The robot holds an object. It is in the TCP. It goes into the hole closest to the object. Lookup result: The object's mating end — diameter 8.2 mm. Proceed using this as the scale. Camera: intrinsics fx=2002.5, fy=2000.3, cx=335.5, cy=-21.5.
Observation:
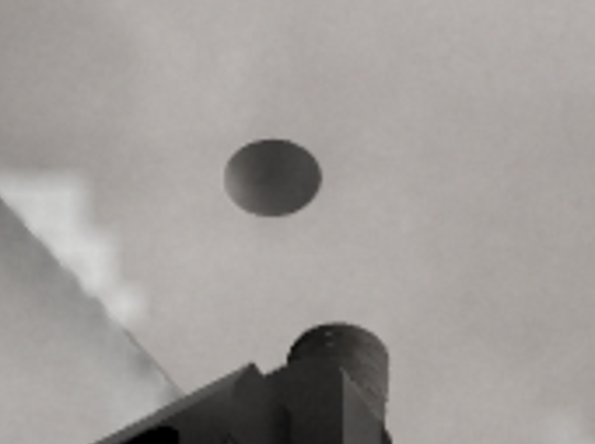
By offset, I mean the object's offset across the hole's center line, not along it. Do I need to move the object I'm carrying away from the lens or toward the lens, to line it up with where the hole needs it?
I need to move it away from the lens.
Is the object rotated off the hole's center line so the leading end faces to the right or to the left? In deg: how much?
Right, 7°
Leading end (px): (338, 361)
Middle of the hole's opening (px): (271, 179)
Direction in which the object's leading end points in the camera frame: [0.08, -0.50, 0.86]
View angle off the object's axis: 41°
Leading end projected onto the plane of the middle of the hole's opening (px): (322, 138)
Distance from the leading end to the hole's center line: 6.6 mm
